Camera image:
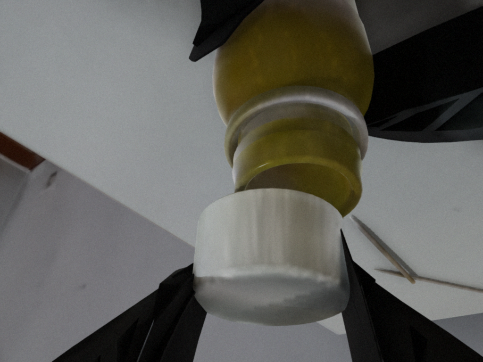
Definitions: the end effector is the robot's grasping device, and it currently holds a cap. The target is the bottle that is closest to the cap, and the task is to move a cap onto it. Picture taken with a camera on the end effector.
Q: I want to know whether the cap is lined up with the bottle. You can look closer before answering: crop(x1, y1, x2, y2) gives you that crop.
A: crop(110, 50, 410, 350)
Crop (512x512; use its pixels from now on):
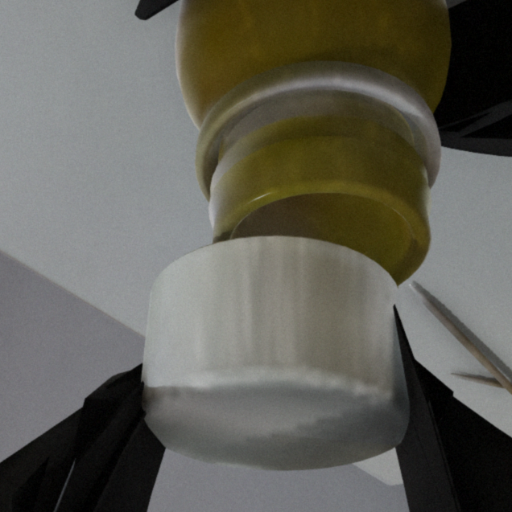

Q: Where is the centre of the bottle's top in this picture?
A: x=325, y=259

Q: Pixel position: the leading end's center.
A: x=273, y=304

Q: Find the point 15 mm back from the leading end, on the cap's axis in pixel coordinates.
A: x=273, y=420

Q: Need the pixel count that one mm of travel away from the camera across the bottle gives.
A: 4.7

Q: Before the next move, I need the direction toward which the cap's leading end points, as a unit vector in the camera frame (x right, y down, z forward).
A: [0.04, -0.80, 0.59]

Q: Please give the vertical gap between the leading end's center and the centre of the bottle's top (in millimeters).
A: 2.0 mm

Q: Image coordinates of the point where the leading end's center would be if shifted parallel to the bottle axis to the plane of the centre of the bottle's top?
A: x=273, y=291

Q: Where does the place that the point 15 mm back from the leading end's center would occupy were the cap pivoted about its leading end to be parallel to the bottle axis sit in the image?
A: x=273, y=418

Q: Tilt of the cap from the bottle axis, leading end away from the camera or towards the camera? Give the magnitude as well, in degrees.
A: Towards, 1°

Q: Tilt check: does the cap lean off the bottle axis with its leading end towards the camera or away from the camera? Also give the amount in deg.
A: Towards, 1°

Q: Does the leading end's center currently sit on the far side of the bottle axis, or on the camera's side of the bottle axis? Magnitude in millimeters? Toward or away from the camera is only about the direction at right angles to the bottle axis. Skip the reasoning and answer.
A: Far side, 7.0 mm

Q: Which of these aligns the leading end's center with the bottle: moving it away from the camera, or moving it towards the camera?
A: Towards

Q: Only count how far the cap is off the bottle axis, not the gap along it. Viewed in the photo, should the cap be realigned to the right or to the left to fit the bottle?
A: Right

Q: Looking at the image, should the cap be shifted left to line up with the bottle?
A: No
